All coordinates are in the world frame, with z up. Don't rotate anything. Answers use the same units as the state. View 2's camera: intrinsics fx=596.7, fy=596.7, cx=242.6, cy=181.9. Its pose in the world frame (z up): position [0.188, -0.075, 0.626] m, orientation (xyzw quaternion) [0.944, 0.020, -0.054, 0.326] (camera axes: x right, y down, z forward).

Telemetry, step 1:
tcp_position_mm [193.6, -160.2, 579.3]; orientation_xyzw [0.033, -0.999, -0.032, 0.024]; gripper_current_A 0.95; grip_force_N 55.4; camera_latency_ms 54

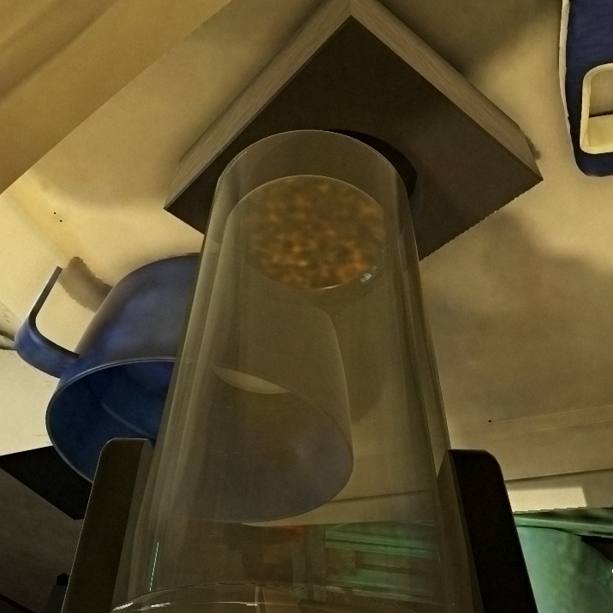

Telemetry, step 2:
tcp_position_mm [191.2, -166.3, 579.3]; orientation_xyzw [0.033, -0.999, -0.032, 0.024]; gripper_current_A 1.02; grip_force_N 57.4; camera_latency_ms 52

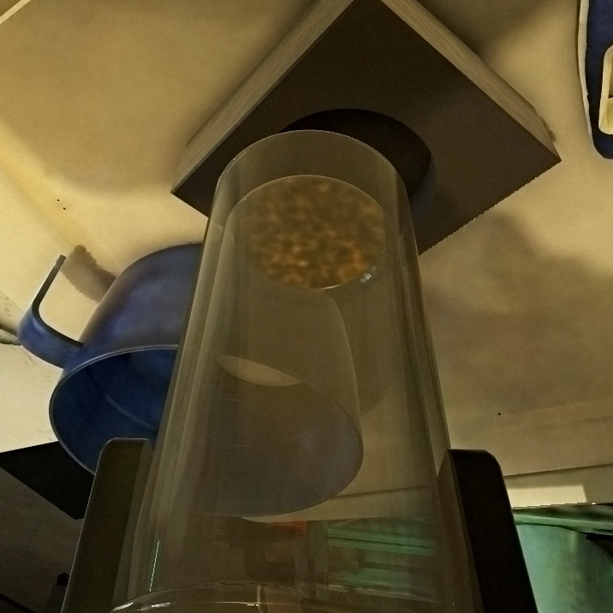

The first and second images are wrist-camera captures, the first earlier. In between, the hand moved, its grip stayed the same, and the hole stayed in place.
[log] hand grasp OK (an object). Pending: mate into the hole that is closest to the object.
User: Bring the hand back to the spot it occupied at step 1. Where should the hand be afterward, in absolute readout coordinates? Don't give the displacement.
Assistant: [193.6, -160.2, 579.3]

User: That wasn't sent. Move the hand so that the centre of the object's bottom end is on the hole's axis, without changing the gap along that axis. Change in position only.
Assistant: [9.1, -6.4, 0.0]

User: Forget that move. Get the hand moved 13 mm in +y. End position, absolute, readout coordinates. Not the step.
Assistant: [191.2, -153.3, 579.3]
